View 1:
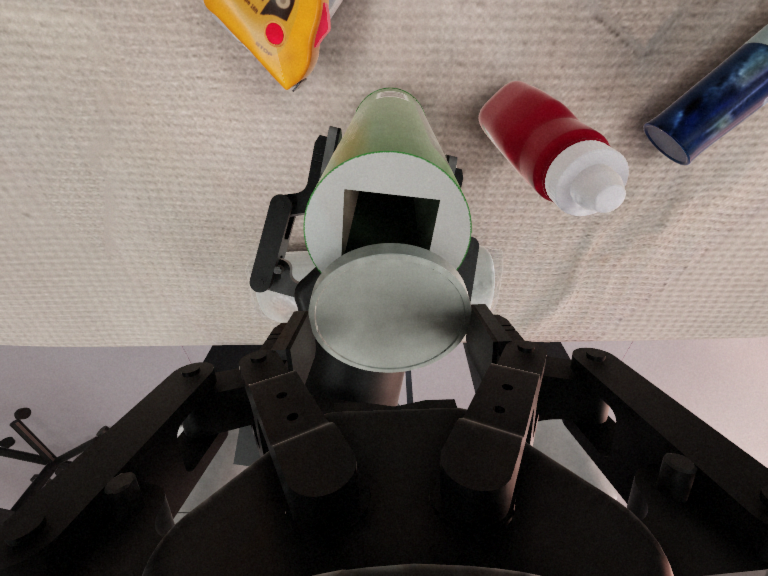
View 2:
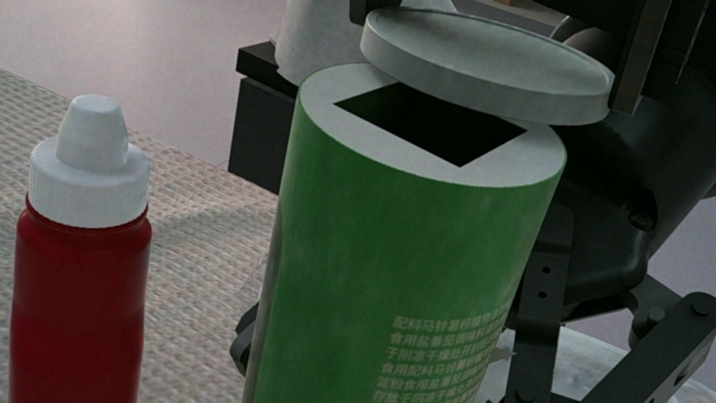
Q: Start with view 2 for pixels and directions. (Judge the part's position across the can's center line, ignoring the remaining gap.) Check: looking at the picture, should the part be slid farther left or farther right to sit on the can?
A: Farther left
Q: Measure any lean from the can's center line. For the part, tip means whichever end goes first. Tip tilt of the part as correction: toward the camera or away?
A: As correction, the tip should be tilted 3.0° away from the camera.
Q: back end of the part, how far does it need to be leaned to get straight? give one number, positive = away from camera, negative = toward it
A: -3.0°
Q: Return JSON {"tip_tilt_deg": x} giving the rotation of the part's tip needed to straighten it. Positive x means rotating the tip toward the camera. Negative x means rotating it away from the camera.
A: {"tip_tilt_deg": -3.0}
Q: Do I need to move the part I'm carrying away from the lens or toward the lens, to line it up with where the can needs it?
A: I need to move it toward the lens.
